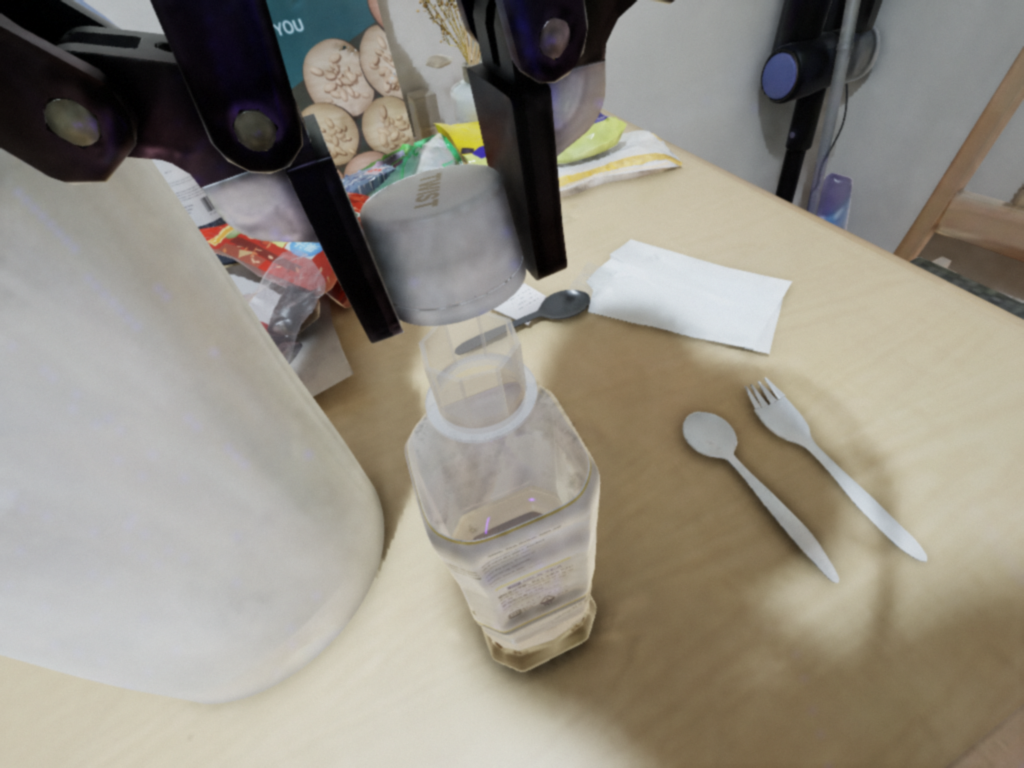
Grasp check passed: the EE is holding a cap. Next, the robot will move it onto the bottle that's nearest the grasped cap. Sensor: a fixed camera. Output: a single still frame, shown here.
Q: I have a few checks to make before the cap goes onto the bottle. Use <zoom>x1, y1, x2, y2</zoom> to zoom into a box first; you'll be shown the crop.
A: <zoom>260, 150, 600, 490</zoom>
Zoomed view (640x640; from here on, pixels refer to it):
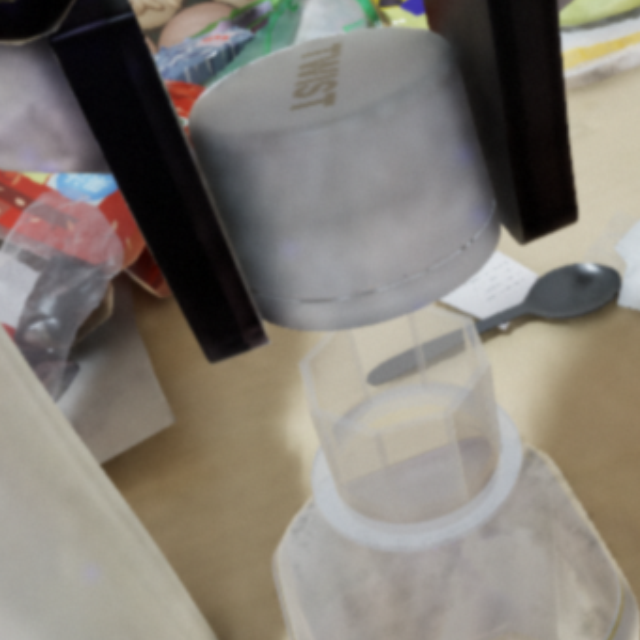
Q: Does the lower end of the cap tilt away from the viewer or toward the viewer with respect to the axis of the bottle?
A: Toward
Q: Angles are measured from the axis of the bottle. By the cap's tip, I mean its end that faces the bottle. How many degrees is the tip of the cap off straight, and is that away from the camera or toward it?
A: 8°, toward the camera
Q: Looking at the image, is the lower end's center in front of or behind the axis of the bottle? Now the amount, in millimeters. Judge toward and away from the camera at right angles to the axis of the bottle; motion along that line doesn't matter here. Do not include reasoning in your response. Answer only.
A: 0.1 mm behind
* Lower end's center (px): (371, 253)
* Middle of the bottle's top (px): (393, 363)
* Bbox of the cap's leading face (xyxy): [246, 188, 500, 331]
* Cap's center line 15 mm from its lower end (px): (334, 135)
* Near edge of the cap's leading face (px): (387, 321)
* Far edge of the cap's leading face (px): (359, 197)
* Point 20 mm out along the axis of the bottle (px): (363, 242)
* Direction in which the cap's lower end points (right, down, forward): [0.20, 0.73, 0.65]
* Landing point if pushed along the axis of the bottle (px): (397, 361)
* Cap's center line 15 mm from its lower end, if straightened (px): (345, 141)
